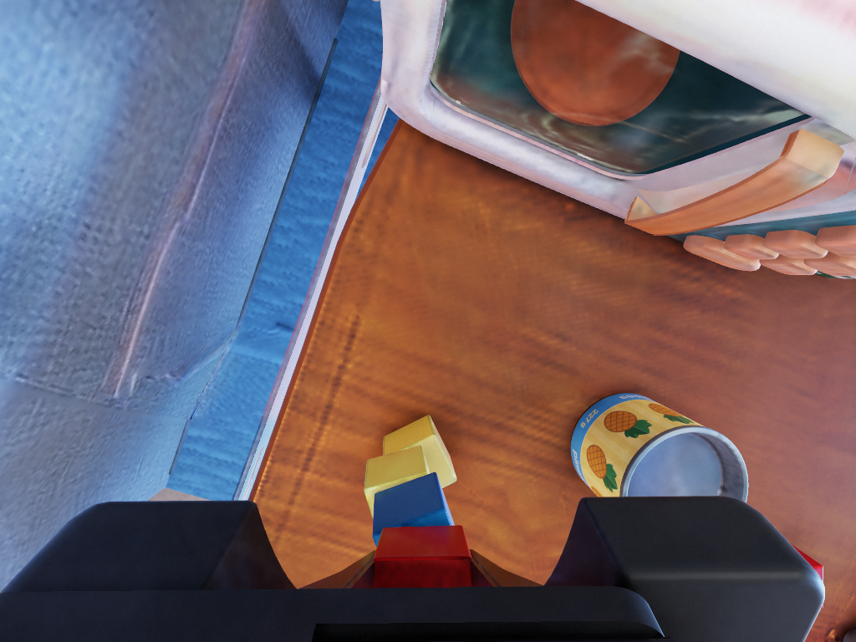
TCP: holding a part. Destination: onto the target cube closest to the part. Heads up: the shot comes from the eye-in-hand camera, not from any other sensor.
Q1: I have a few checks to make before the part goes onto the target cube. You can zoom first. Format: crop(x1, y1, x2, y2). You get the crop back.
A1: crop(320, 430, 520, 630)
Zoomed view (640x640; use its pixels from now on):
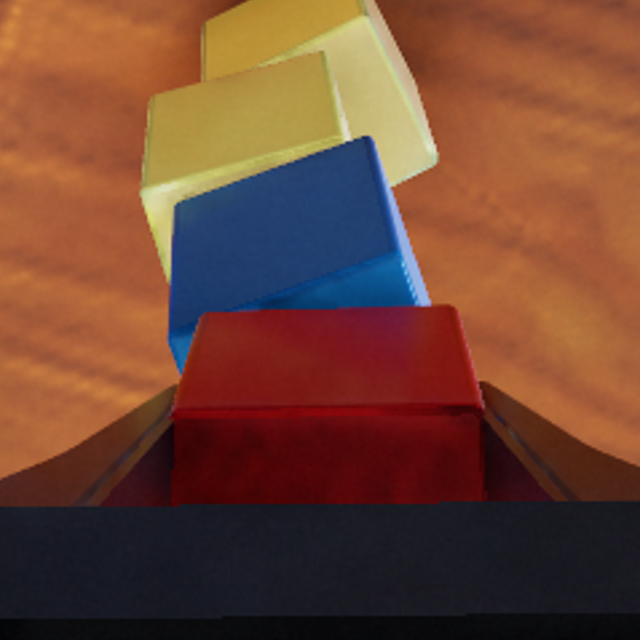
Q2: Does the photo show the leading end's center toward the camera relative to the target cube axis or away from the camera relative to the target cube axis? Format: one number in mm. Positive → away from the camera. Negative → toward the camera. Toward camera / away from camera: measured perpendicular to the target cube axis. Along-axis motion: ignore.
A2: +0.2
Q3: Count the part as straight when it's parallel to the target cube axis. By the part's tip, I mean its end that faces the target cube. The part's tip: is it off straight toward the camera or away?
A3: Away, by 16°.
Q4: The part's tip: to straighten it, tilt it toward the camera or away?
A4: Toward, by 16°.
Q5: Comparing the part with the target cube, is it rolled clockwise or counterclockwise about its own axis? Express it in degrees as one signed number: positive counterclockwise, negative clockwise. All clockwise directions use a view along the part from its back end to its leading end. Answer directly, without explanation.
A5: -18
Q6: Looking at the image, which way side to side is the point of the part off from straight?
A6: Right
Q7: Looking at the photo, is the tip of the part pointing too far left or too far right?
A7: It's pointing too far right.
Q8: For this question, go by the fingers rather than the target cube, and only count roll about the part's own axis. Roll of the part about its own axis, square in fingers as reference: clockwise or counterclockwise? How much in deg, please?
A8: 0°
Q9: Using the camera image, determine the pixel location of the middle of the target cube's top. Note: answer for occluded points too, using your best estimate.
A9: (321, 401)
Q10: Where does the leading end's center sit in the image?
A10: (330, 443)
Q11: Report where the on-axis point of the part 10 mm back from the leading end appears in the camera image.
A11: (330, 485)
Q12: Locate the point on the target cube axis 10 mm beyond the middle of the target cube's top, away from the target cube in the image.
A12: (329, 462)
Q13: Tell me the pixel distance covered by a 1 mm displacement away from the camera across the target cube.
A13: 7.8
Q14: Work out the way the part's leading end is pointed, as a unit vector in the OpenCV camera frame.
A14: [-0.01, 0.14, 0.99]
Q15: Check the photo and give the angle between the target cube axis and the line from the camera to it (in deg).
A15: 37
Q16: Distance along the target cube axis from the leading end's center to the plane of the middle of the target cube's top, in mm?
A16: 7.0 mm
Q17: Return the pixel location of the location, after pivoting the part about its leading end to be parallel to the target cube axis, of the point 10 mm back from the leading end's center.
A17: (339, 511)
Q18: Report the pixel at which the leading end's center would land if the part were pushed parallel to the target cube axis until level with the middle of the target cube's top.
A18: (324, 401)
